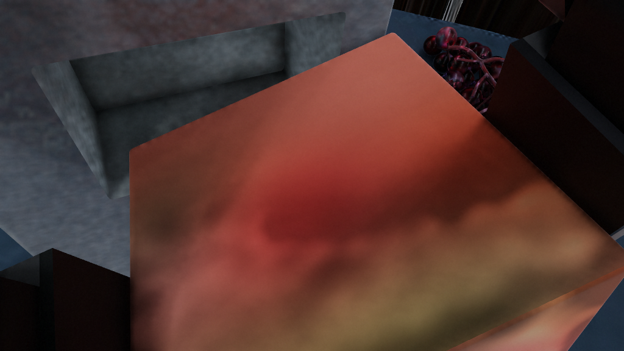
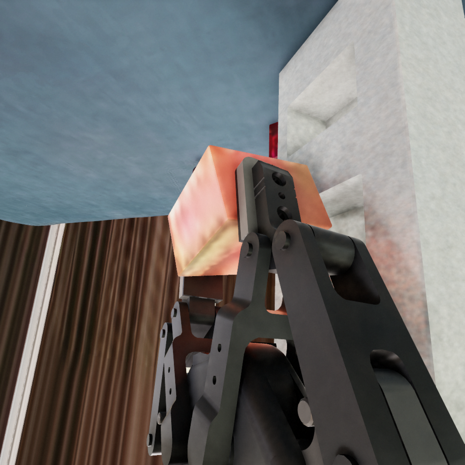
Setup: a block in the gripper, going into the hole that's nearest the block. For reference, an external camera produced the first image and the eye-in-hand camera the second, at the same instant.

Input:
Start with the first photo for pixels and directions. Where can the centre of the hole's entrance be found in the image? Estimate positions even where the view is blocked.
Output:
(219, 112)
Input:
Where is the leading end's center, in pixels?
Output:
(289, 148)
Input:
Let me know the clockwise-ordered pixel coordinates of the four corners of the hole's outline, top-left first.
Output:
(27, 67), (346, 10), (326, 138), (110, 200)
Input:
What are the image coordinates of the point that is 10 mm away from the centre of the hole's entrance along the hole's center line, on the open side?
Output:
(232, 142)
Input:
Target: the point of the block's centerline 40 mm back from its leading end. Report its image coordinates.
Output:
(356, 300)
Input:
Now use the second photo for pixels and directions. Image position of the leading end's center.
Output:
(285, 223)
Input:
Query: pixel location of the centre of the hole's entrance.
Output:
(318, 229)
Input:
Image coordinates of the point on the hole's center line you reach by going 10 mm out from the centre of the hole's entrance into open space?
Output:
(303, 226)
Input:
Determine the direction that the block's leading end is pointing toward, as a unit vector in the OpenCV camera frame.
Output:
[0.85, 0.02, 0.52]
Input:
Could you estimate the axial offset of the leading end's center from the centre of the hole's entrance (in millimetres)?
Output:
12.8 mm
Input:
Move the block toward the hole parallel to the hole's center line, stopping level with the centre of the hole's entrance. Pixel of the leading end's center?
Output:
(304, 227)
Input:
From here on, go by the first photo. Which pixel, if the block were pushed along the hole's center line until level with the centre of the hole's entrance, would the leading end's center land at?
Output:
(269, 112)
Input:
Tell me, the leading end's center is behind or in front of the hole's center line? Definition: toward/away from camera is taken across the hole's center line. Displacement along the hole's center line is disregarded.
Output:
Behind
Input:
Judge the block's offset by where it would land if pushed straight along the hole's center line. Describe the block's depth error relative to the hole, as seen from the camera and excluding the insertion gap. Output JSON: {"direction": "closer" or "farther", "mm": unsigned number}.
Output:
{"direction": "farther", "mm": 7.2}
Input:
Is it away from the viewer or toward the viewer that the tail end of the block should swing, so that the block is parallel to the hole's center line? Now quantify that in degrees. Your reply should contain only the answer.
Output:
Away, 10.7 degrees
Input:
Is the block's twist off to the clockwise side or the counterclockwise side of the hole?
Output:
counterclockwise
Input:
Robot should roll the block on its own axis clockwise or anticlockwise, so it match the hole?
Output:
clockwise
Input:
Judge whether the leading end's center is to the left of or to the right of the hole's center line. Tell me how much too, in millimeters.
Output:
Right, 10.8 mm
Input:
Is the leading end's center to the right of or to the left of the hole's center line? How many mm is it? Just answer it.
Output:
Right, 10.8 mm
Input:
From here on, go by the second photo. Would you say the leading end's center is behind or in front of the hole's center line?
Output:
Behind
